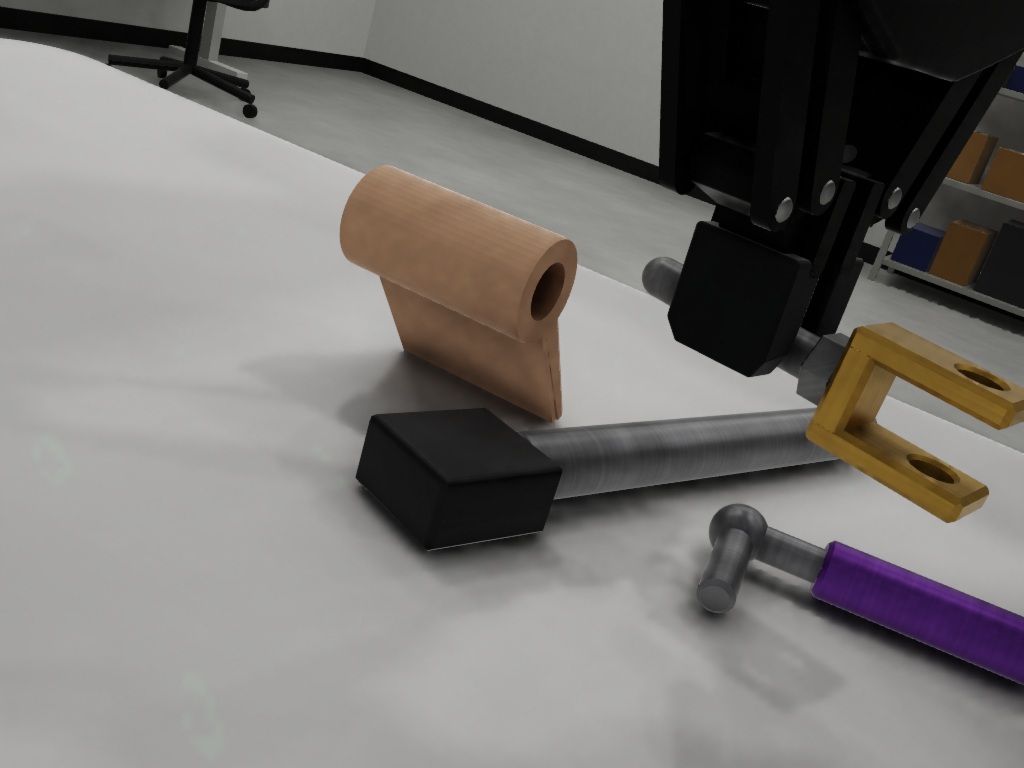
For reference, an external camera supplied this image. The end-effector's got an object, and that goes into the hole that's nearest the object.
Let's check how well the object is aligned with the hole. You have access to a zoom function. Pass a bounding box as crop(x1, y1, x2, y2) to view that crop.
crop(450, 70, 750, 370)
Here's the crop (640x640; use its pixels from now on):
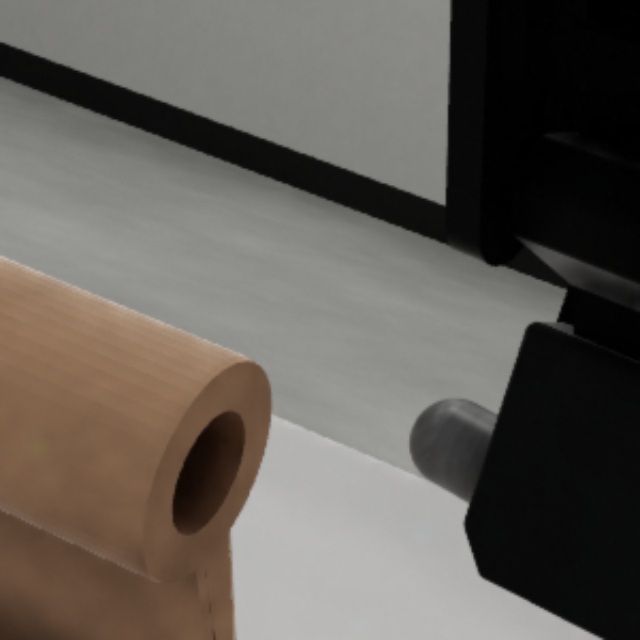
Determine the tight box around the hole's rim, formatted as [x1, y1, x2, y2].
[172, 410, 244, 535]
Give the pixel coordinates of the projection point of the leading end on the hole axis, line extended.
(367, 542)
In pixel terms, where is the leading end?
(420, 424)
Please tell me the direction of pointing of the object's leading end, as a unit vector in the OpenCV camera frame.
[-0.68, -0.48, 0.56]
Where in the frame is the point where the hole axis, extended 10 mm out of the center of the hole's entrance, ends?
(314, 519)
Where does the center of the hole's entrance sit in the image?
(209, 473)
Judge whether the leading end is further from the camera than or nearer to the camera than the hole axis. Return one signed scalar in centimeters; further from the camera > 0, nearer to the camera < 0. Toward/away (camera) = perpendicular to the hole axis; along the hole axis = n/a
+0.05
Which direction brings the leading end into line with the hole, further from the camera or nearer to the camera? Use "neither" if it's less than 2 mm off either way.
neither
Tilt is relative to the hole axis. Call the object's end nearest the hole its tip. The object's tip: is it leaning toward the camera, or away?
away
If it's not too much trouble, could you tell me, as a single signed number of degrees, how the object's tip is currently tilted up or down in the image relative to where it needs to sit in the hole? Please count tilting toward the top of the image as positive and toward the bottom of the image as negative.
+6°
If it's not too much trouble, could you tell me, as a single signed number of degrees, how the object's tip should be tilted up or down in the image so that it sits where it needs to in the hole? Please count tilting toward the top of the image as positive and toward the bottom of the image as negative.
-6°
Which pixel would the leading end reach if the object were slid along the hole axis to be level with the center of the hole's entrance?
(260, 358)
